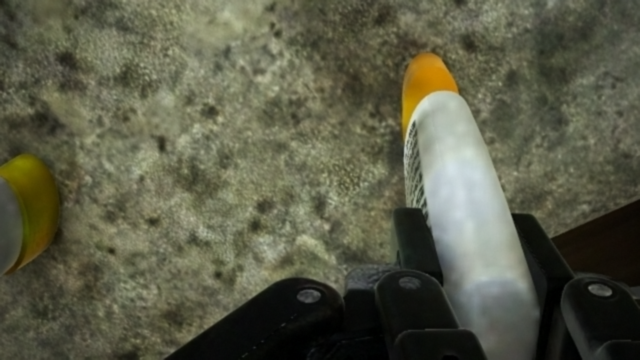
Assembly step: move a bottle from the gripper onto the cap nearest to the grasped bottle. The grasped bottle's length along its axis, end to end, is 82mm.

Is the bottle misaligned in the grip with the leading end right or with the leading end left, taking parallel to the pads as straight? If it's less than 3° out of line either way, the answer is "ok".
ok
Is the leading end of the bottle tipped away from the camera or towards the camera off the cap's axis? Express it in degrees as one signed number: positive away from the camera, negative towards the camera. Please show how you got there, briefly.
Leading end at (437, 148)
50 mm back along its center line: (461, 254)
If it were straight, that would be at (453, 215)
The difference has a component of 42.0 px away from the camera
At about 3.81 px/mm, that's 42.0 / 3.81 = 11.0 mm
Its rear end leans asin(11.0 / 50) = 13° that way, so its leading end points towards the camera
Answer: -13
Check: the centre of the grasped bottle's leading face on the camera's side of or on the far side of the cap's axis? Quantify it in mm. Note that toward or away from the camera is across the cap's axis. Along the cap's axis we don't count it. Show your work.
Leading end at (437, 148), cap at (431, 120)
Gap along the axis ≈ 35.9 mm
Pushed straight on, it lands at (430, 116)
Its miss has a component of 4.4 px towards the camera
Scale that way ≈ 2.74 px/mm
Offset = 4.4 / 2.74 = 1.6 mm
Answer: 1.6 mm to the camera's side
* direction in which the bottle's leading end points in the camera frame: [0.03, -0.55, 0.84]
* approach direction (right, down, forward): [0.08, -0.35, 0.93]
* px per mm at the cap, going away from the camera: 2.7
